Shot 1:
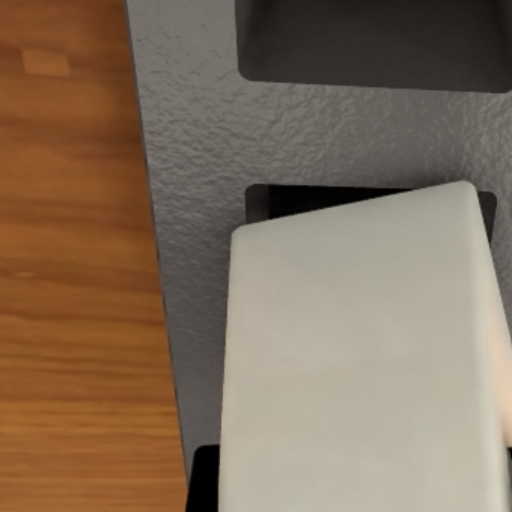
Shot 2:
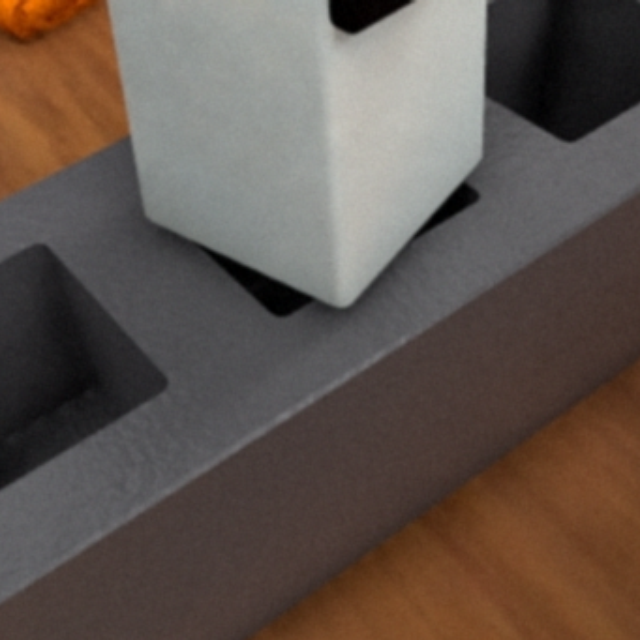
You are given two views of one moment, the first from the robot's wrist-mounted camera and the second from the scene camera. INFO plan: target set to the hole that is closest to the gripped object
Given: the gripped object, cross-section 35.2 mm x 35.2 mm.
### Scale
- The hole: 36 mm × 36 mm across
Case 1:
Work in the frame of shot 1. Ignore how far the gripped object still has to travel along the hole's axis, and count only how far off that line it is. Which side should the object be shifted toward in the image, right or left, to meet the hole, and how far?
Left, 2 mm
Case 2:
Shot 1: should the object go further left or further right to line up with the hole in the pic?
further left
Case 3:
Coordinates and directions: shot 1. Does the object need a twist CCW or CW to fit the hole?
It needs a 17° twist CW.
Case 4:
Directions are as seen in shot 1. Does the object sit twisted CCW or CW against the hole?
It sits twisted 17° CCW.
